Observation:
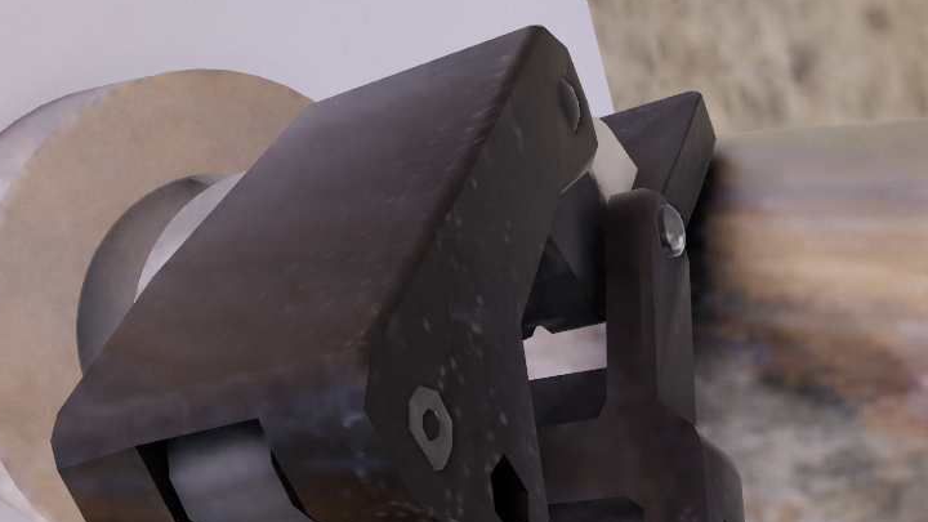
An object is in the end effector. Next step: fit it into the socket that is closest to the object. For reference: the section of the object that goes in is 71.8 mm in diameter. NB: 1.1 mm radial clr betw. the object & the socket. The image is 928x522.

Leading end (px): (276, 326)
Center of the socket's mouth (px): (218, 324)
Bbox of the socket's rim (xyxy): [76, 173, 345, 474]
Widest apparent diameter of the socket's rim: 302 px
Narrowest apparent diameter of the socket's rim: 267 px
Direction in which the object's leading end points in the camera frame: [-0.48, -0.06, 0.87]
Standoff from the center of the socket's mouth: 34.5 mm
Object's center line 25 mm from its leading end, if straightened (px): (336, 335)
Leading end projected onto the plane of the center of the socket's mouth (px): (205, 316)
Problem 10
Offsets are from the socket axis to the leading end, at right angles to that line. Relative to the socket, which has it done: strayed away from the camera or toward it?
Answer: toward
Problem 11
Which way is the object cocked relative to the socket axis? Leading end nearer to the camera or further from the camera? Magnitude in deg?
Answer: 0°
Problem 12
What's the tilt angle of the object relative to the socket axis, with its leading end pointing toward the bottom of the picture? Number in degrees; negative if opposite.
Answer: -1
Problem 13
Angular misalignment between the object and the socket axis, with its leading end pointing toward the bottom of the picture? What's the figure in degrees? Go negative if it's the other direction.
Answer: -1
